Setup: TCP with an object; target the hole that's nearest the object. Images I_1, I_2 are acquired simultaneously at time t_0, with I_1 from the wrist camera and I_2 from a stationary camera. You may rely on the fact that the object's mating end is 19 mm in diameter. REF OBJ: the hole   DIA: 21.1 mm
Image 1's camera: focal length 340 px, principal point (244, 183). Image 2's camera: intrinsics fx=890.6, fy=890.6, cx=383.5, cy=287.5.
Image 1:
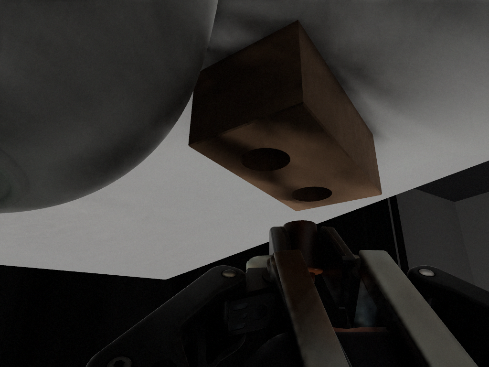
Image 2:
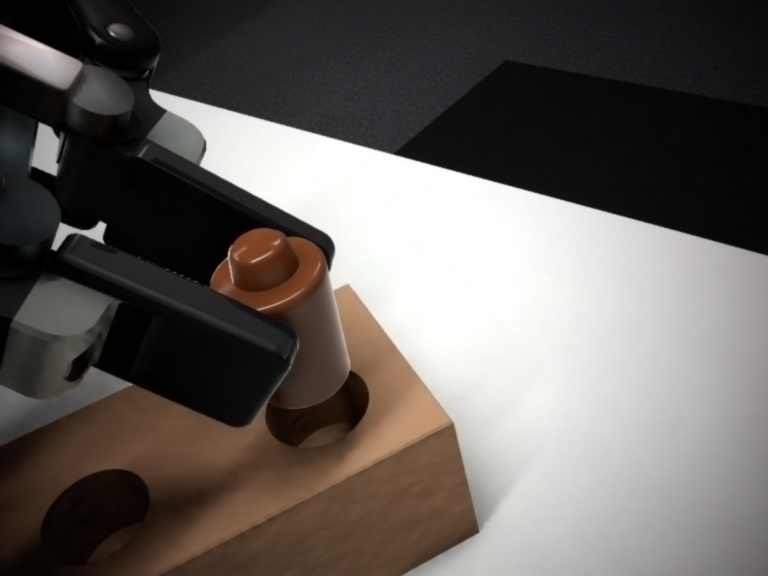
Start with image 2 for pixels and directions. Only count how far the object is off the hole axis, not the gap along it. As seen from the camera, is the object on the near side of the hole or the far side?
near

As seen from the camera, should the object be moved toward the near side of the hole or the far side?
far

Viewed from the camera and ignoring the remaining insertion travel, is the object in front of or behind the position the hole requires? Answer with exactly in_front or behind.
in_front
